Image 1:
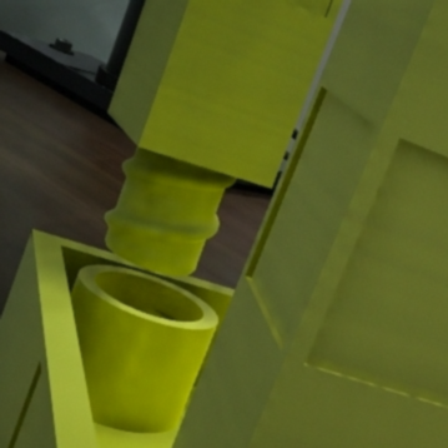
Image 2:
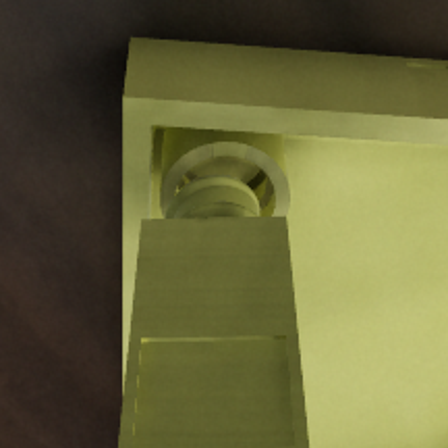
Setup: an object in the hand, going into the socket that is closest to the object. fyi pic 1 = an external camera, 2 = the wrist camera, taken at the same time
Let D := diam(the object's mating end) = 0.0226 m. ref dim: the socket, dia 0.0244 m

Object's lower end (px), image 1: [149, 257]
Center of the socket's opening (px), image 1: [150, 296]
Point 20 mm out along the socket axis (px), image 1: [181, 213]
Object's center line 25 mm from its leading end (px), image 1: [188, 151]
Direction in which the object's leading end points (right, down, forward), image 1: [-0.38, 0.90, 0.21]
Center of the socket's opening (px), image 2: [225, 201]
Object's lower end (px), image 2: [216, 210]
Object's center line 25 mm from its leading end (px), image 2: [216, 275]
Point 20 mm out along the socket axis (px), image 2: [226, 251]
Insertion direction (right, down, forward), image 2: [-0.01, -0.75, 0.67]
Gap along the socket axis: 8 mm
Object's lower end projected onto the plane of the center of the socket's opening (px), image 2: [215, 192]
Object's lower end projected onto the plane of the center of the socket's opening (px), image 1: [137, 289]
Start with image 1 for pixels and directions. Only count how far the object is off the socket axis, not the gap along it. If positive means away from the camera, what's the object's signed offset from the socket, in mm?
+2 mm
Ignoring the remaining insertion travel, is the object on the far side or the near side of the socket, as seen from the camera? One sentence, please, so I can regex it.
It is on the far side.
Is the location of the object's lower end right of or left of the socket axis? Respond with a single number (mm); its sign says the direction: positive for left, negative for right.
3
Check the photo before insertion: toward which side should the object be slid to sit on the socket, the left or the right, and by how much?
The right, 3 mm
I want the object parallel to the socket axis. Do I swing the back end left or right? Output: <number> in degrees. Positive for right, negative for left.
1
